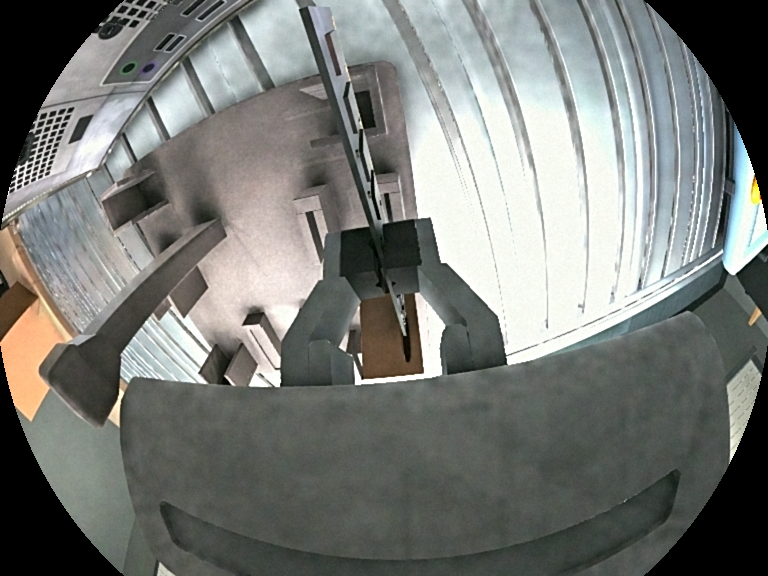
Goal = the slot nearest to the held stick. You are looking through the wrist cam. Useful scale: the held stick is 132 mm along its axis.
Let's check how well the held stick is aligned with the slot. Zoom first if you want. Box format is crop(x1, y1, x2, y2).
crop(280, 150, 550, 420)
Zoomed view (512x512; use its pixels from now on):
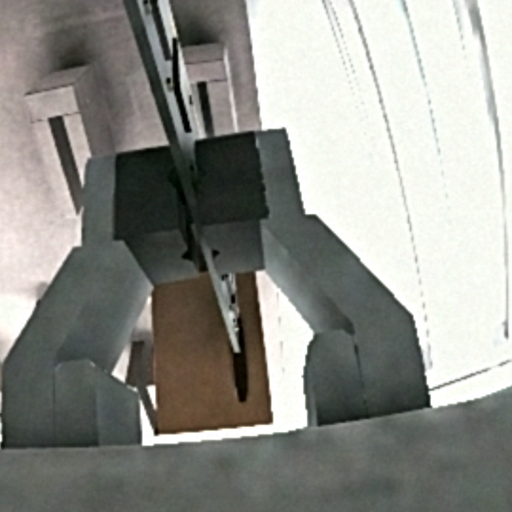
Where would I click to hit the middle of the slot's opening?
[236, 346]
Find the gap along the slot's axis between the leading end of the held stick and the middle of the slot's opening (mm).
3 mm
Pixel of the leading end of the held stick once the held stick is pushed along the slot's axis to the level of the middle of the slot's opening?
[233, 305]
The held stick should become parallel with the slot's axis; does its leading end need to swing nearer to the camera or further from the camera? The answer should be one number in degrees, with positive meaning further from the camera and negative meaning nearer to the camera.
4.8
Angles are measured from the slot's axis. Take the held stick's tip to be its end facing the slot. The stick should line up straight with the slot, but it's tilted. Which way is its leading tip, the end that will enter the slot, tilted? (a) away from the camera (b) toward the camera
b
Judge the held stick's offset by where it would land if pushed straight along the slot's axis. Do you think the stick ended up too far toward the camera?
No
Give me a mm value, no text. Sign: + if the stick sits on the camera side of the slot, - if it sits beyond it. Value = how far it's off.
-12
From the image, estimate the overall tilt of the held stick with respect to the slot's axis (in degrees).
4.8°
